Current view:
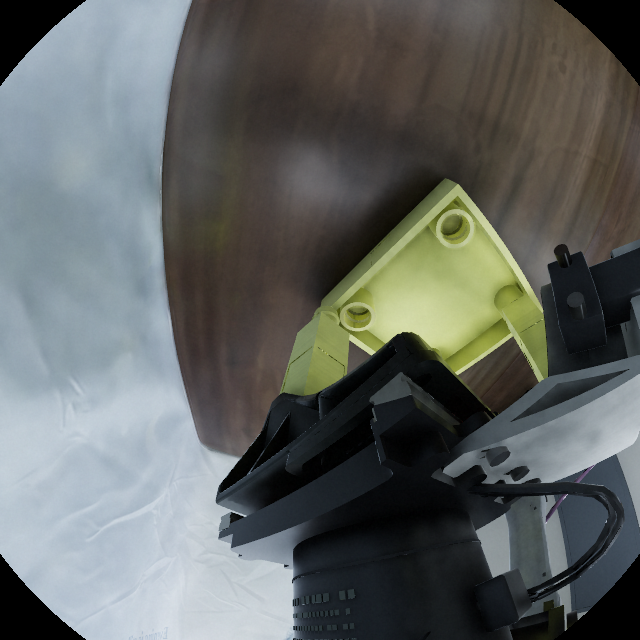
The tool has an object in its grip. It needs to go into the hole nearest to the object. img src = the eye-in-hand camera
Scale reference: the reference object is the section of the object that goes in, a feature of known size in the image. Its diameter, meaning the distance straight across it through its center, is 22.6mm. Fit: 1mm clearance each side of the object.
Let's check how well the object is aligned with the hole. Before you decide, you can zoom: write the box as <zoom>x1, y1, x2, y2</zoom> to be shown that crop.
<zoom>260, 260, 400, 400</zoom>
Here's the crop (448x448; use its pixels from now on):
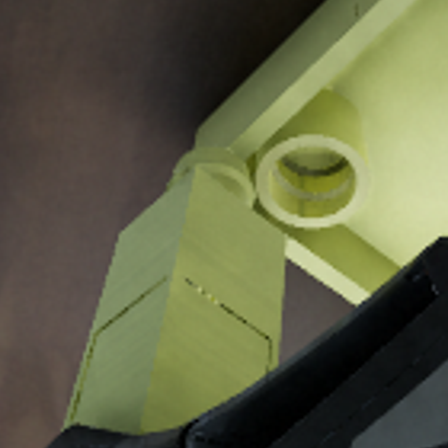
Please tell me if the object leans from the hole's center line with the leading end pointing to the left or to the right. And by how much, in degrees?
1° right
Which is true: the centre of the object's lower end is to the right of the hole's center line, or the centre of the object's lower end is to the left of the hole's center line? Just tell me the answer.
left
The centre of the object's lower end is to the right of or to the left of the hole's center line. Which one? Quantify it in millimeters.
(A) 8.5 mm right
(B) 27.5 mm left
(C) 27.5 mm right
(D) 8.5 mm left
B
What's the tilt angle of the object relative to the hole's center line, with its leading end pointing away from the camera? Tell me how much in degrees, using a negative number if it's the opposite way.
0
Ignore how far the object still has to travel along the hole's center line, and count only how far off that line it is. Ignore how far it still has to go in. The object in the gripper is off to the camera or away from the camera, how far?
To the camera, 3.2 mm.
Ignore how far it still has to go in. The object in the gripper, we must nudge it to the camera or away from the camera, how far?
Away from the camera, 3.2 mm.
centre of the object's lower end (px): (212, 175)
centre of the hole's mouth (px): (312, 183)
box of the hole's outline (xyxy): [267, 146, 357, 218]
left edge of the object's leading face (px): (174, 172)
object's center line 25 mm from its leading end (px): (201, 233)
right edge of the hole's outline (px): (357, 186)
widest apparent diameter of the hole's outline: 89 px
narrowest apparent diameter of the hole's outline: 72 px
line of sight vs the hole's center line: 36°
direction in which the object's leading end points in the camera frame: [0.13, -0.59, 0.80]
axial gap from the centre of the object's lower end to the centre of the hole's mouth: 4.1 mm
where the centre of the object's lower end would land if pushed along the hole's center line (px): (213, 167)
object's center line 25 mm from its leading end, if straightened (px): (203, 234)
